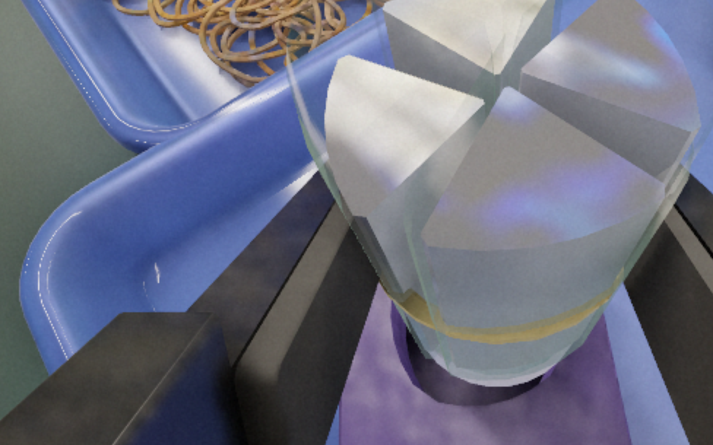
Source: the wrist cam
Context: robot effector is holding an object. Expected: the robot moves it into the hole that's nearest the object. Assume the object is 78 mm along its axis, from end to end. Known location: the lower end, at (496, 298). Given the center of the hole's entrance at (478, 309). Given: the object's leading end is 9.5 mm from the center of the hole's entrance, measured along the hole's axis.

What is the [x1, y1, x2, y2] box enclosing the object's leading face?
[412, 223, 580, 387]
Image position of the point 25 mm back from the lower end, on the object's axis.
(497, 250)
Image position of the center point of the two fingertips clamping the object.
(499, 199)
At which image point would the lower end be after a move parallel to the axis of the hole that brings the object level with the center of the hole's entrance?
(495, 307)
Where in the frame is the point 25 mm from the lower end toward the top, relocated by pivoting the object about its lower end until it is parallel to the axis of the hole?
(500, 265)
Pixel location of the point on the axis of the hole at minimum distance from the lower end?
(478, 300)
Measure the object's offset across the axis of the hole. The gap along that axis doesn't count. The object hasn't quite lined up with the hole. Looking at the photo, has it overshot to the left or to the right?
It has overshot to the right.
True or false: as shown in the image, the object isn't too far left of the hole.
True
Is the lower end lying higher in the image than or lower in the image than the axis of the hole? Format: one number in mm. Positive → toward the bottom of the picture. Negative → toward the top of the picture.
0
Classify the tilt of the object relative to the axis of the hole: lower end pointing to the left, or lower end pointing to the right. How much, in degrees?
1.0 degrees right
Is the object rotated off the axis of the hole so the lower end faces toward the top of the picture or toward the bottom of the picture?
down
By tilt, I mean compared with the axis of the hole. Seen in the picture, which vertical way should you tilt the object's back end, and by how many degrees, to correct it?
Down, 6.7°
